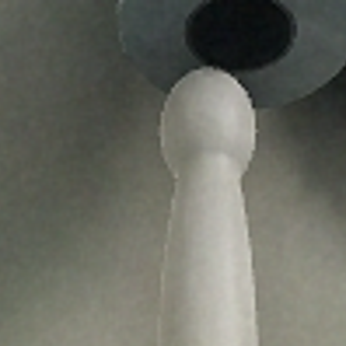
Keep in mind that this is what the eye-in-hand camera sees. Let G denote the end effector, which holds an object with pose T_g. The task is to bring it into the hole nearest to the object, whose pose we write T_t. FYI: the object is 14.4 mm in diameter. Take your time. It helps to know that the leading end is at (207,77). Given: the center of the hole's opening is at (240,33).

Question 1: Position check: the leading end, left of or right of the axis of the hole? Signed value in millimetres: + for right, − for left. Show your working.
Leading end at (207,77), hole at (240,33)
Gap along the axis ≈ 3.1 mm
Pushed straight in, it lands at (207,60)
Its miss has a component of 32.7 px left
Scale that way ≈ 6.61 px/mm
Offset = 32.7 / 6.61 = 4.9 mm
Answer: -4.9
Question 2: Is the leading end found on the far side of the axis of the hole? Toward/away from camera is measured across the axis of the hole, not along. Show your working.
Leading end at (207,77), hole at (240,33)
Gap along the axis ≈ 3.1 mm
Pushed straight in, it lands at (207,60)
Its miss has a component of 26.1 px away from the camera
Scale that way ≈ 4.71 px/mm
Offset = 26.1 / 4.71 = 5.5 mm
Answer: yes
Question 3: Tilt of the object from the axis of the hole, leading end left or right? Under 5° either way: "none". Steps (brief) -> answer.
Leading end at (207,77)
30 mm back along its center line: (207,252)
If it were straight, that would be at (208,253)
The difference has a component of 0.9 px left
At about 6.9 px/mm, that's 0.9 / 6.9 = 0.1 mm
Its rear end leans asin(0.1 / 30) = 0° that way
Answer: none
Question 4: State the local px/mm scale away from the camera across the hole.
4.9
